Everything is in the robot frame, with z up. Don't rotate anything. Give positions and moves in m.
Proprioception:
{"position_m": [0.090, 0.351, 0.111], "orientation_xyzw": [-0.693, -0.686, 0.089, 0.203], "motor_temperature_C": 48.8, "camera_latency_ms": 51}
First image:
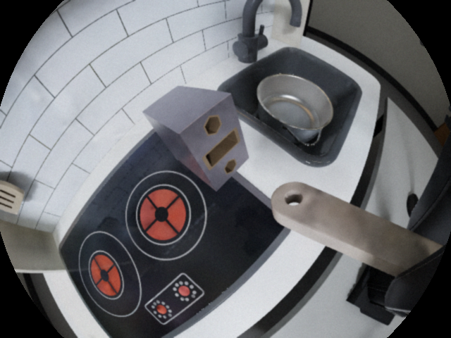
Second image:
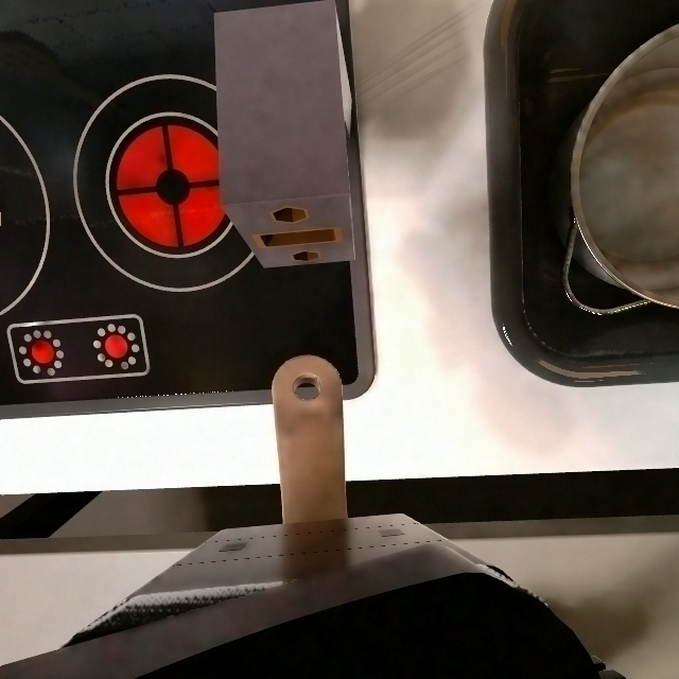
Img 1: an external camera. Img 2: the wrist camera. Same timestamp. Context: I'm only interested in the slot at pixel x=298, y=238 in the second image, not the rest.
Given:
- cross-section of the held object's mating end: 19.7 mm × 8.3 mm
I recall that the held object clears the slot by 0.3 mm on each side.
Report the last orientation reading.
[-0.693, -0.686, 0.089, 0.203]

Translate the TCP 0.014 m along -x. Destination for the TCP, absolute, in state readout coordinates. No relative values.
[0.076, 0.351, 0.111]
